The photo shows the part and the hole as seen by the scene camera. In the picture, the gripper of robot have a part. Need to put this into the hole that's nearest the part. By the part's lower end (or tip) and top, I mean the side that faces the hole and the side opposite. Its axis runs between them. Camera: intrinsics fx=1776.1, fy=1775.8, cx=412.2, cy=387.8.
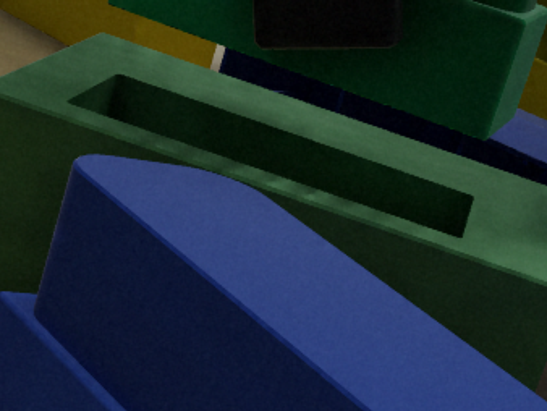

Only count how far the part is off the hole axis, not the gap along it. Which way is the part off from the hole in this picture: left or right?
right
